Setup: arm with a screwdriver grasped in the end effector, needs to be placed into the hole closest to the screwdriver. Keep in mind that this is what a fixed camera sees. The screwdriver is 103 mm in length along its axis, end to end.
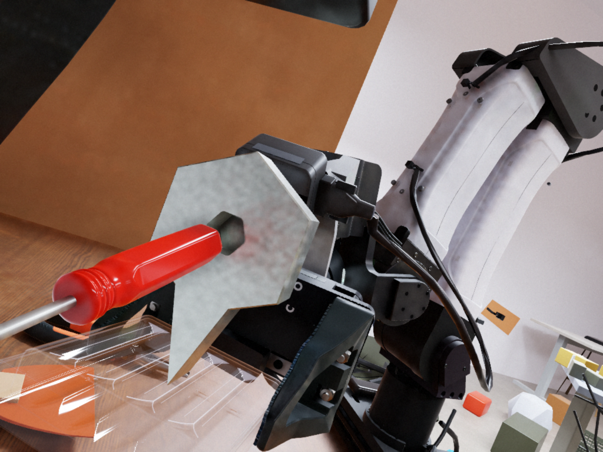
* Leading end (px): (208, 241)
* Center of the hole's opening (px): (225, 233)
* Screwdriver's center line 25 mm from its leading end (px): (159, 262)
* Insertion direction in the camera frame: [0.22, 0.03, 0.98]
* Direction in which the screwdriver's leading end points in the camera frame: [0.28, -0.18, 0.94]
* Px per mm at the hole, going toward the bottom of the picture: 3.1
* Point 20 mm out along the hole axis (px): (197, 232)
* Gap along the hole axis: 10.3 mm
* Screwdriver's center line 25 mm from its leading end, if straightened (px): (164, 241)
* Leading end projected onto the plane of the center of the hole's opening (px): (222, 241)
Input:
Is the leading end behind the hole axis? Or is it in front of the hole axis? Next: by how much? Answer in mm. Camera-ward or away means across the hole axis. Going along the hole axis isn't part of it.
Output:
1.1 mm behind
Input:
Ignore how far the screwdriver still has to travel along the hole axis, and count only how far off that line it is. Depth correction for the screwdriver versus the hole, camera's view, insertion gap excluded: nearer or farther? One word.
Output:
nearer
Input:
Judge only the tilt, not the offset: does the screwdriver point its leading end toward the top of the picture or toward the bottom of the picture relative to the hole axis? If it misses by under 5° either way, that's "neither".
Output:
Up
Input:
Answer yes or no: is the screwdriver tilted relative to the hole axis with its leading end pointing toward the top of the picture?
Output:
Yes
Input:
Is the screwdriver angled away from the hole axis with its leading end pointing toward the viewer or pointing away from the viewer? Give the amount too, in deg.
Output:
4° toward
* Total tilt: 13°
